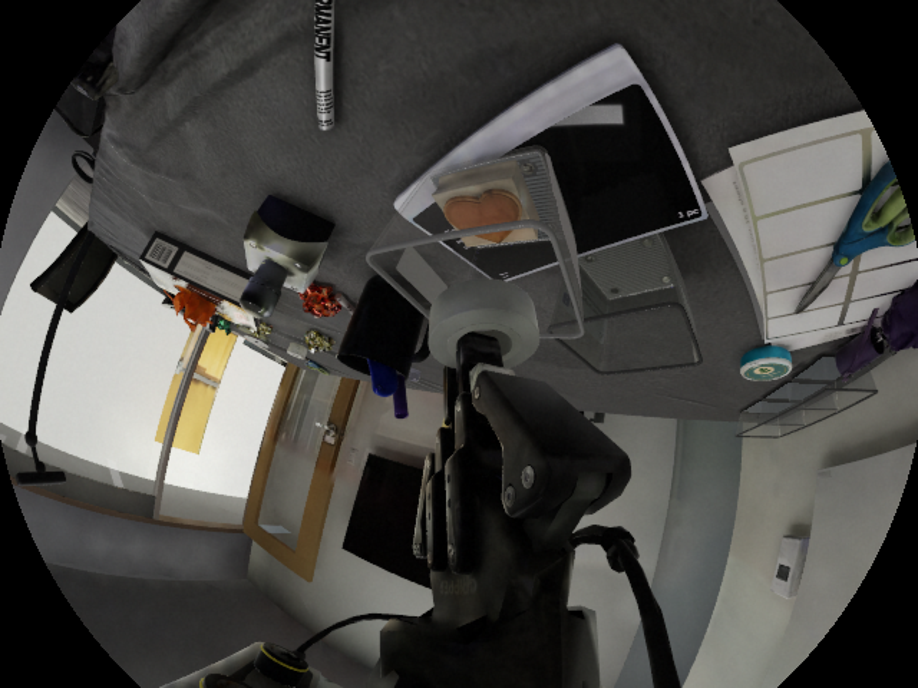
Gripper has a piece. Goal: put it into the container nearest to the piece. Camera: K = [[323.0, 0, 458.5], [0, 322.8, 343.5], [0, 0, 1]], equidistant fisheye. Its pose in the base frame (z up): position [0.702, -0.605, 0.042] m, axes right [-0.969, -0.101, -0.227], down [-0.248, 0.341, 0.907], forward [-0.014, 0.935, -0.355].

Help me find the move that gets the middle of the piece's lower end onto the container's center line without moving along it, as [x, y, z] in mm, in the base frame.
[1.9, 3.9, 0.0]

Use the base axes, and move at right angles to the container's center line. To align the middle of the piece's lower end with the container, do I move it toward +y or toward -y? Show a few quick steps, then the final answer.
Move to the right ≈ -2.1 mm, along [-1.00, -0.06, 0.00]
Move further from the camera ≈ 3.7 mm, along [-0.06, 1.00, 0.00]
y: -2.1 × -0.06 + 3.7 × 1.0 = 3.8 mm
So: +y

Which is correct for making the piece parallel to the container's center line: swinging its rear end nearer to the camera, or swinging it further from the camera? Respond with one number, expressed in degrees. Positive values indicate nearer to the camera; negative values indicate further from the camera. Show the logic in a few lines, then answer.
Leading end at (482, 315)
10 mm back along its center line: (483, 331)
If it were straight, that would be at (478, 333)
The difference has a component of 1.9 px nearer to the camera
At about 0.81 px/mm, that's 1.9 / 0.81 = 2.3 mm
Its rear end leans asin(2.3 / 10) = 13° that way, so its leading end points further from the camera
So: -13

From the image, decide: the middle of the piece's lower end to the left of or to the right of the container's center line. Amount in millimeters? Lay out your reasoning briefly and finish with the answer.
Leading end at (482, 315), container at (482, 298)
Gap along the axis ≈ 11.8 mm
Pushed straight in, it lands at (486, 296)
Its miss has a component of 3.9 px to the right
Scale that way ≈ 1.87 px/mm
Offset = 3.9 / 1.87 = 2.1 mm
So: Right, 2.1 mm

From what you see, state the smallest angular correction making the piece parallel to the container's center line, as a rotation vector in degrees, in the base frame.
[-14, 12, 0]

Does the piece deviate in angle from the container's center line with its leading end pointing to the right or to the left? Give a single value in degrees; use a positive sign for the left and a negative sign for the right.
13

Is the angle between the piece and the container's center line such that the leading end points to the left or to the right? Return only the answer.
Left

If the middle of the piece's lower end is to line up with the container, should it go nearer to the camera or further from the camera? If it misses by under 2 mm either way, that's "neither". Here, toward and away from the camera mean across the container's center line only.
Further
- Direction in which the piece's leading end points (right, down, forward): [-0.01, -0.83, 0.56]
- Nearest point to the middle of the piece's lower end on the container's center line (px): (477, 317)
